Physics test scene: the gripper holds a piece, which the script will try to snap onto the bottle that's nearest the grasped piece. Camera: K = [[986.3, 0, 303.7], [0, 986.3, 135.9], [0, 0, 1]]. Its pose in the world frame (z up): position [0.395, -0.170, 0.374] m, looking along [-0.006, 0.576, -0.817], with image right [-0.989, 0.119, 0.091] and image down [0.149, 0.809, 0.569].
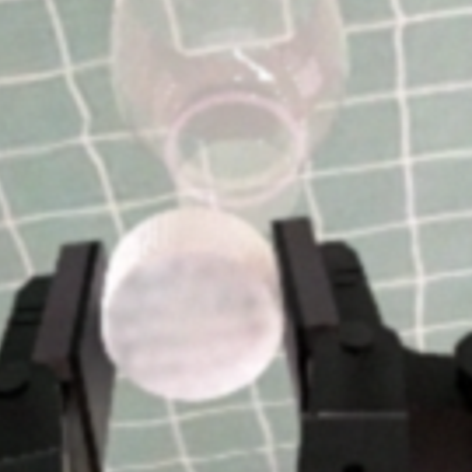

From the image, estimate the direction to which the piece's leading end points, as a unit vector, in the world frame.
[0.04, 0.23, -0.97]
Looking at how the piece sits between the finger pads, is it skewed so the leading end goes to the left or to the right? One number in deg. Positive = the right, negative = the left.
1
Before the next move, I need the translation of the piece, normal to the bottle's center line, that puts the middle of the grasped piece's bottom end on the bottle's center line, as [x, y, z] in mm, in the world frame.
[-7.9, 7.5, 0.0]
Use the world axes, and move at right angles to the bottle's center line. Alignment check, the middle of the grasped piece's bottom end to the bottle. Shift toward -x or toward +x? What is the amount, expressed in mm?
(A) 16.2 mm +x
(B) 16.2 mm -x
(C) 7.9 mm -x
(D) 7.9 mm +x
C
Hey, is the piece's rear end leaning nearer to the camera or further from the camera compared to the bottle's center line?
Nearer
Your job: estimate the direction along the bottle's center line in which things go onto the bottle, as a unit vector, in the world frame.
[0.00, 0.00, -1.00]
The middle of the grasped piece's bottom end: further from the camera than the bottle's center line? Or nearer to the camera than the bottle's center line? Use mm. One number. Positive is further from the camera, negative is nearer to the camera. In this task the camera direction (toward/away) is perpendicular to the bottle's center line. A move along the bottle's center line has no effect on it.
-6.2
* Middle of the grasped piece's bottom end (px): [193, 285]
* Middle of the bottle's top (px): [237, 189]
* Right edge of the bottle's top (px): [300, 187]
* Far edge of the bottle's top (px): [238, 237]
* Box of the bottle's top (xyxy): [174, 138, 300, 237]
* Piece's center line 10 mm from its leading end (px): [193, 315]
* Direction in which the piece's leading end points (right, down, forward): [-0.10, -0.36, 0.93]
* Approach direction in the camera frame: [-0.09, -0.57, 0.82]
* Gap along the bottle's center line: 34.7 mm
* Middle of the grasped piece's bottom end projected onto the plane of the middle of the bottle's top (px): [193, 167]
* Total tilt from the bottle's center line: 13 deg
